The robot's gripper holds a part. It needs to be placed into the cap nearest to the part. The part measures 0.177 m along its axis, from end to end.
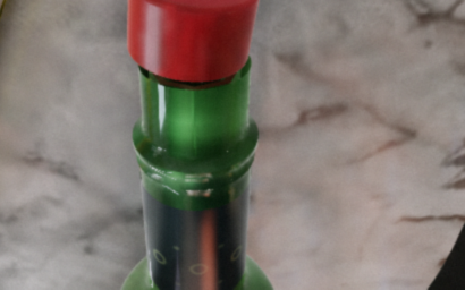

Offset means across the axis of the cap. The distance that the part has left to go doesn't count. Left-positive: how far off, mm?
-1.5 mm

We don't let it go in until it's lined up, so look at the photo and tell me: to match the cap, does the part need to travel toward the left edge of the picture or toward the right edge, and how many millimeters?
Toward the left edge, 1.5 mm

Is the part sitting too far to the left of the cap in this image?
No

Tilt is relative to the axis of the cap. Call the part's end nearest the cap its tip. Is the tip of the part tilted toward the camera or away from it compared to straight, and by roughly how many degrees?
Away from the camera, 4°

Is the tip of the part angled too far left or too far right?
Too far left
